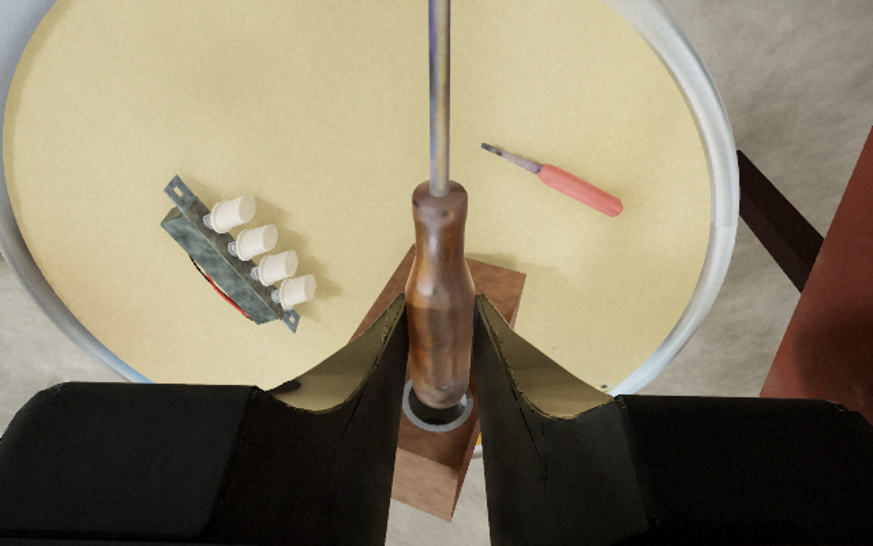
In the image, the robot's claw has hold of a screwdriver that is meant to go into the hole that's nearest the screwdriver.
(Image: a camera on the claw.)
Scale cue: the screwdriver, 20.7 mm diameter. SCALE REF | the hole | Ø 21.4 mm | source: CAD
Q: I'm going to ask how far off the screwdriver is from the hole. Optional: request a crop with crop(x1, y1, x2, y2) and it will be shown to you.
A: crop(330, 230, 600, 500)
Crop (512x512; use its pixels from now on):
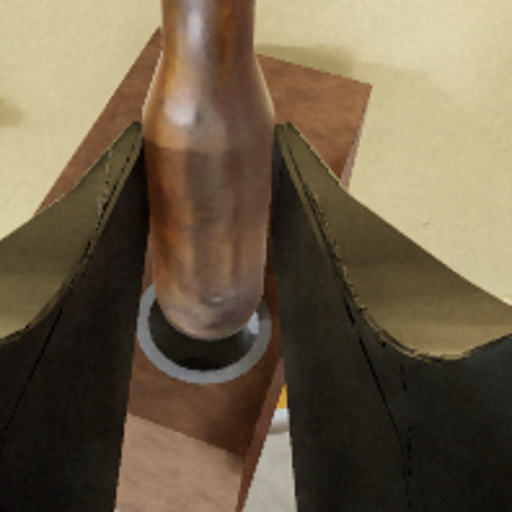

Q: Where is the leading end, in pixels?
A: (208, 303)

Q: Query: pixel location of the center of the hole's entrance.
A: (203, 321)

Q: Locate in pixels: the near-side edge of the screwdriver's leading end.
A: (205, 344)

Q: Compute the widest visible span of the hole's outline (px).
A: 110 px

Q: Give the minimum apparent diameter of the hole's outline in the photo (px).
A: 95 px

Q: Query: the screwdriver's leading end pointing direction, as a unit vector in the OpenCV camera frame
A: [0.01, 0.75, 0.67]

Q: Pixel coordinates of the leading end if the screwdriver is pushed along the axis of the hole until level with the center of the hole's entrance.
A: (207, 311)

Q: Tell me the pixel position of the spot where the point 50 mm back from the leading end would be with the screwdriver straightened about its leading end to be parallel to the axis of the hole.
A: (225, 120)

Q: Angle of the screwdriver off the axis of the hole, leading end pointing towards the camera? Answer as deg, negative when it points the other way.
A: 0

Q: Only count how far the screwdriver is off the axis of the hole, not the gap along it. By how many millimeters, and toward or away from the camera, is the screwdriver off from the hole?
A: 2.2 mm away from the camera.

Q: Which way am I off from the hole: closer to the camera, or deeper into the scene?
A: Deeper into the scene.

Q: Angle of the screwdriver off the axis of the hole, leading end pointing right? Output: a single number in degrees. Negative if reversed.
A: 3
